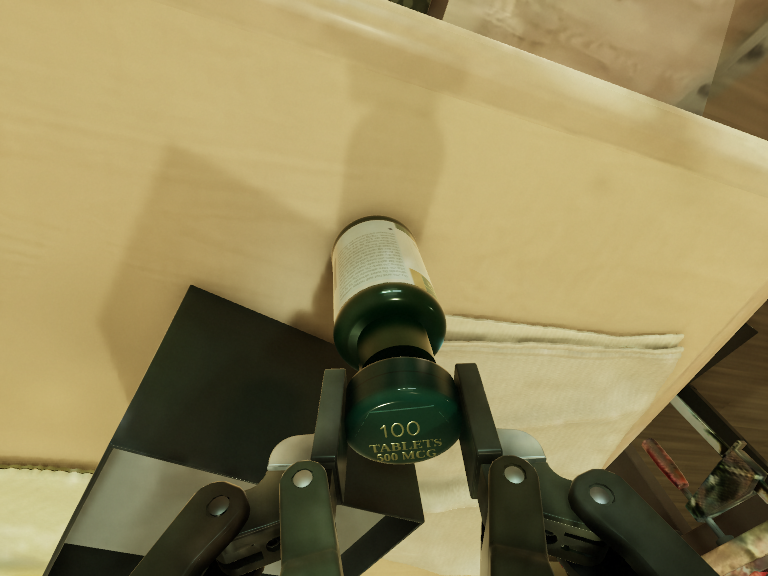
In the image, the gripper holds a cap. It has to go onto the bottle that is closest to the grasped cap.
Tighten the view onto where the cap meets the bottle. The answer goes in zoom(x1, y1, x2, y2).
zoom(320, 270, 520, 470)
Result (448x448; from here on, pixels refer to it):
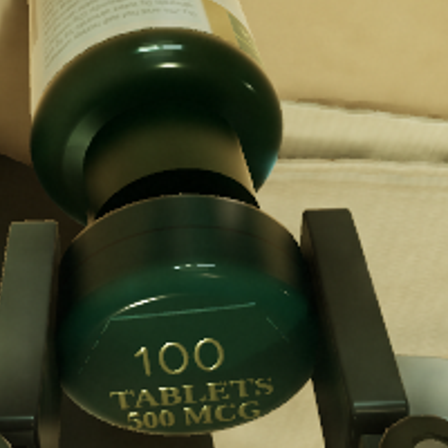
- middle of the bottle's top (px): [176, 234]
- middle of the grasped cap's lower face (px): [180, 279]
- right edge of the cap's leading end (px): [304, 262]
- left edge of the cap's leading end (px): [58, 296]
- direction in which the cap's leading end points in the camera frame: [-0.04, -0.58, 0.81]
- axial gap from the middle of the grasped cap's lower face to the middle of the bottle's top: 15.4 mm
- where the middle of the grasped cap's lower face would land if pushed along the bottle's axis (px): [167, 210]
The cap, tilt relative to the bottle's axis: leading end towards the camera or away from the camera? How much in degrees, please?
towards, 1°
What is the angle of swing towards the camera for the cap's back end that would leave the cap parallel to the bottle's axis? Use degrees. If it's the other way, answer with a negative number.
1
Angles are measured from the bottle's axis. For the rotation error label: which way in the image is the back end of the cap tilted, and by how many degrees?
Left, 4°
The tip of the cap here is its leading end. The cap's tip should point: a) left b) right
a
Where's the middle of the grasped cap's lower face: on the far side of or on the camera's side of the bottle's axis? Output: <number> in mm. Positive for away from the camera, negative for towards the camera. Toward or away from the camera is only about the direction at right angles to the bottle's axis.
-6.2
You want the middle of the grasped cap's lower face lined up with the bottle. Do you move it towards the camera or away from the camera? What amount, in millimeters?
away, 6.2 mm
